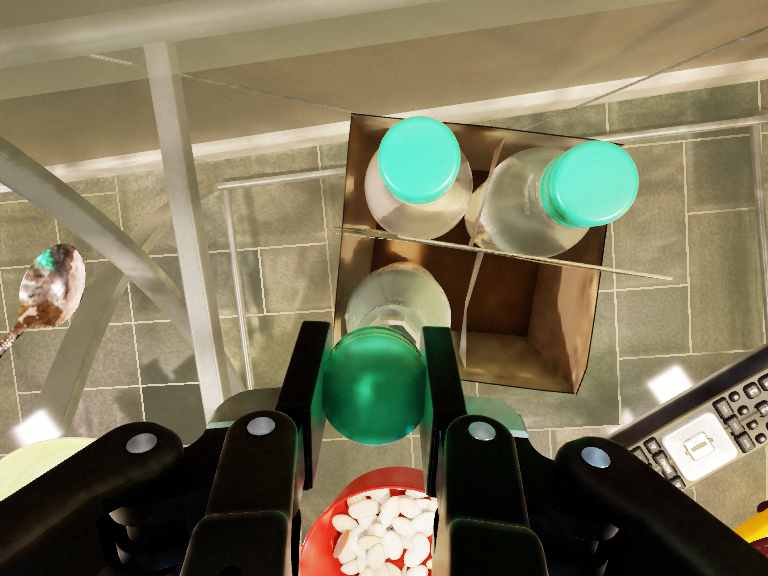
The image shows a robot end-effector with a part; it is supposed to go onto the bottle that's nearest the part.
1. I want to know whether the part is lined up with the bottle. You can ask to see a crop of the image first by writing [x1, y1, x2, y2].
[290, 280, 460, 450]
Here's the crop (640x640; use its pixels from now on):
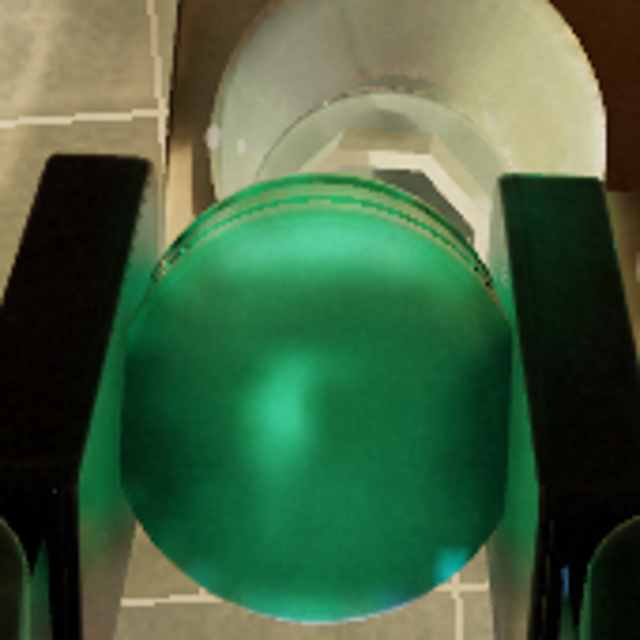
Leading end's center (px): (320, 355)
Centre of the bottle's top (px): (376, 263)
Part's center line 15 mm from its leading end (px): (320, 417)
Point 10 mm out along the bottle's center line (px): (369, 289)
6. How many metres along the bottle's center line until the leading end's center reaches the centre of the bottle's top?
Unclear from nearly end-on: probably 0.0230 to 0.0400 m. A look from the side would help.
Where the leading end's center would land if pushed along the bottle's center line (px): (351, 259)
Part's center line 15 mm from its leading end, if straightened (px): (299, 419)
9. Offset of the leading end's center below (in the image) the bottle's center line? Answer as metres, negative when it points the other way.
-0.0003
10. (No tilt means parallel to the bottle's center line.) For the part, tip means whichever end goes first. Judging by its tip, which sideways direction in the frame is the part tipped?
Left
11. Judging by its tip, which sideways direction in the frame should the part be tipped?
Right
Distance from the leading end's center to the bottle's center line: 0.0022 m
